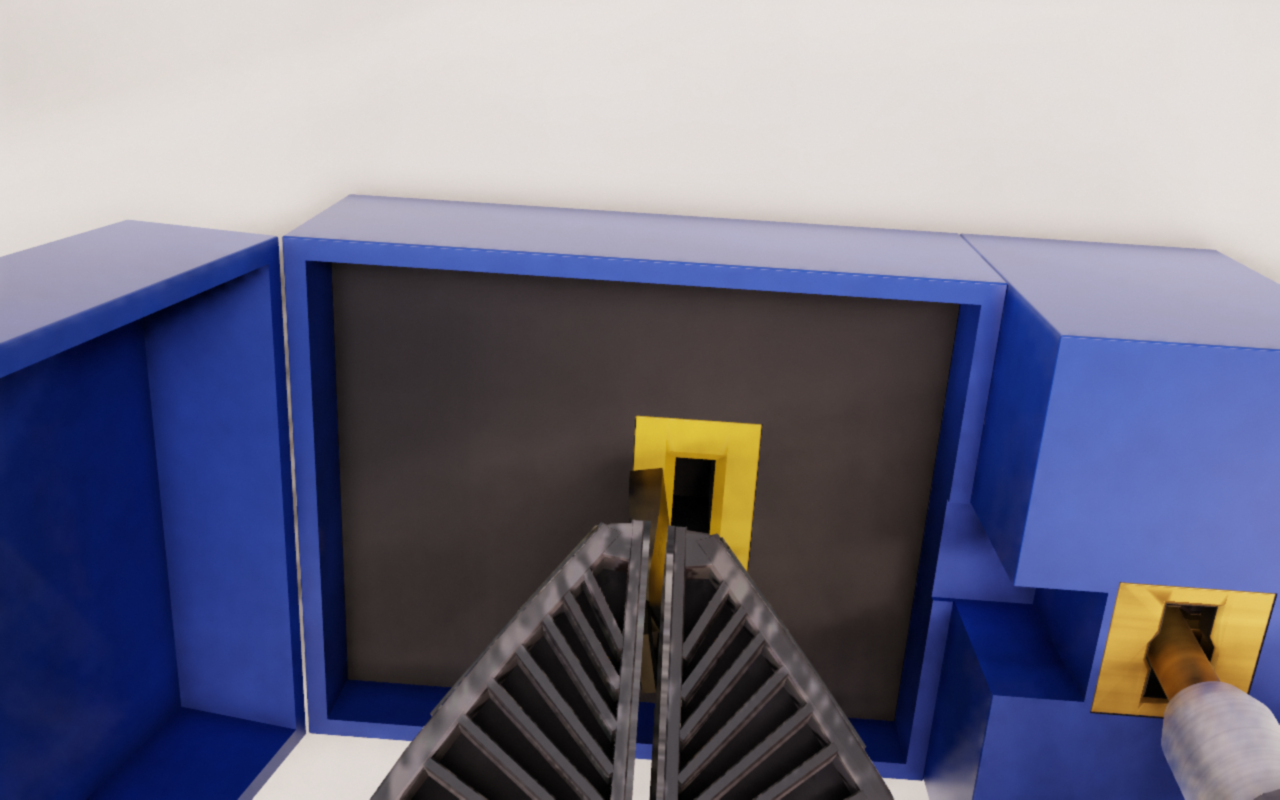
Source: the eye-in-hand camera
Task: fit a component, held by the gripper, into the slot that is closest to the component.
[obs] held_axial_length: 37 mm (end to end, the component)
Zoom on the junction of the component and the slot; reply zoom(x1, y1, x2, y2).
zoom(420, 260, 830, 670)
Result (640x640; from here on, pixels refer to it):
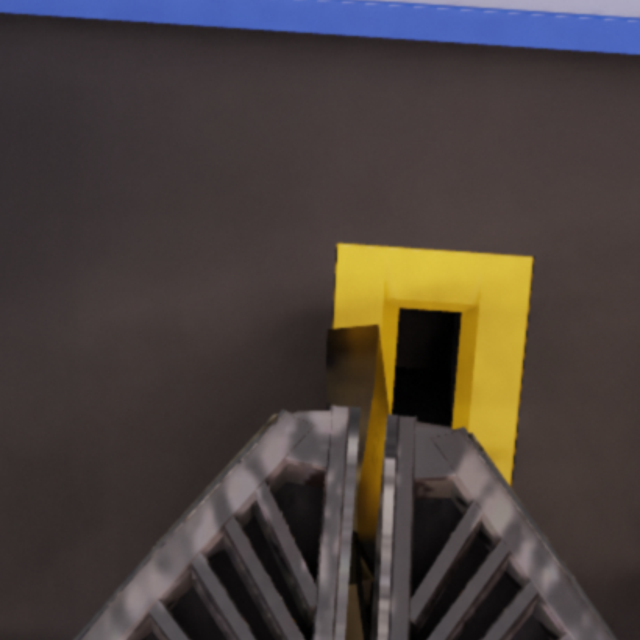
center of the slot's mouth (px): [425, 379]
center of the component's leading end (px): [360, 387]
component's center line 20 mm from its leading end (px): [356, 502]
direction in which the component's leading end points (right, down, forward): [0.02, -0.34, 0.94]
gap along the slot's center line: 13 mm
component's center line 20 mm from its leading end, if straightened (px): [349, 502]
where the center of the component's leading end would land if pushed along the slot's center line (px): [366, 327]

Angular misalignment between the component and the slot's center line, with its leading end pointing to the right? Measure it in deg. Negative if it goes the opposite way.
-1

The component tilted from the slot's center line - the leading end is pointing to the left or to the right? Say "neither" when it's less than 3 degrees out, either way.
neither

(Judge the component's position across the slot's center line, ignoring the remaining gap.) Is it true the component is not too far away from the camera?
Yes

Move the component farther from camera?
Yes

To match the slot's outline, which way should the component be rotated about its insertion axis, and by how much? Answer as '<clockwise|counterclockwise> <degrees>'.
clockwise 10

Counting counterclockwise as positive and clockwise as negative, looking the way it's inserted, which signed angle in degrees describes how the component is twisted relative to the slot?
10°

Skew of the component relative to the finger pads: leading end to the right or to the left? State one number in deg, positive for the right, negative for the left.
0

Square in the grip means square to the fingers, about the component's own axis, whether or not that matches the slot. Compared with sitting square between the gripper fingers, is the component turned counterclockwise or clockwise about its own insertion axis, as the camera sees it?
Counterclockwise

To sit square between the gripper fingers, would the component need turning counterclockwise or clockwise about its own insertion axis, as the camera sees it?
Clockwise
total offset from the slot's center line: 8 mm
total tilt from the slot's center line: 1 degree
